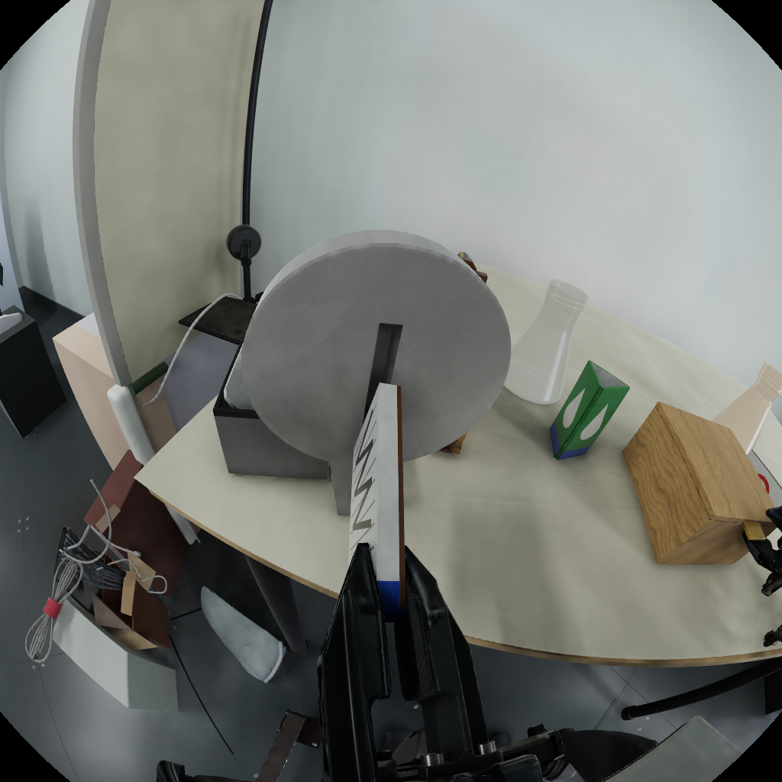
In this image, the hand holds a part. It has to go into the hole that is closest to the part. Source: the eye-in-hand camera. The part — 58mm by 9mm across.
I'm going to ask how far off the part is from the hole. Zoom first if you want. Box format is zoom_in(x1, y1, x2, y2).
zoom_in(220, 260, 550, 590)
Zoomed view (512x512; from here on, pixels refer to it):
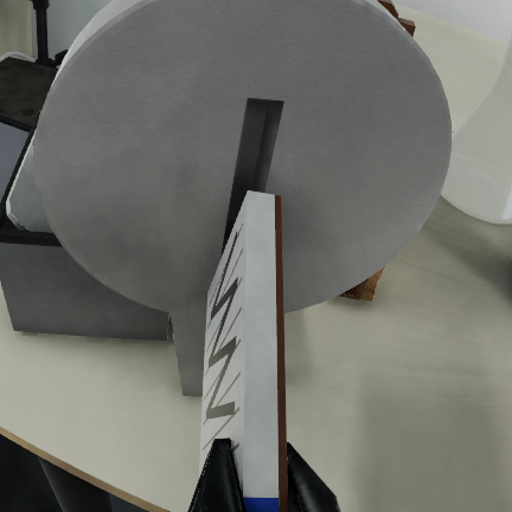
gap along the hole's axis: 9.2 mm
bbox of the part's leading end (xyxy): [207, 189, 281, 295]
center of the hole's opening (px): [249, 187]
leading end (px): [239, 250]
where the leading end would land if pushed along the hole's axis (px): [236, 230]
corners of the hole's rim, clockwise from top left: [247, 97], [284, 101], [250, 258], [220, 257]
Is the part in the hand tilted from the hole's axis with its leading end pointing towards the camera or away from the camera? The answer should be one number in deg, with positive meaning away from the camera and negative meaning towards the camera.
-12.1
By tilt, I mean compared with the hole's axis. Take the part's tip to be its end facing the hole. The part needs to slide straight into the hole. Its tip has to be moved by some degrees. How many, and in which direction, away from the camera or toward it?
12.1 degrees, away from the camera.
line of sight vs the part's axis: 57.7°
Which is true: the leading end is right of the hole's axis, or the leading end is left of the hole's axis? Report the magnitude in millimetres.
left, 5.5 mm
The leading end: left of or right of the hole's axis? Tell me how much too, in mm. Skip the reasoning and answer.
left, 5.5 mm
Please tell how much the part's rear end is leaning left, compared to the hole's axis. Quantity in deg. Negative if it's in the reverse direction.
+7.9
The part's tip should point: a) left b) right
a
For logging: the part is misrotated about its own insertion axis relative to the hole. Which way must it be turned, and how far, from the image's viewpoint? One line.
counterclockwise 4.6 degrees
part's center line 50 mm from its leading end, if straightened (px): [259, 396]
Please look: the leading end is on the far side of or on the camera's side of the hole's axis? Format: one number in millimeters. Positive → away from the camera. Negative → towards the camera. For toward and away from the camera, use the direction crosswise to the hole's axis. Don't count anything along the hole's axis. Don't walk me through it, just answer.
+16.1
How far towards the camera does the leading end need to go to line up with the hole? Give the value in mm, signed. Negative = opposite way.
+16.1
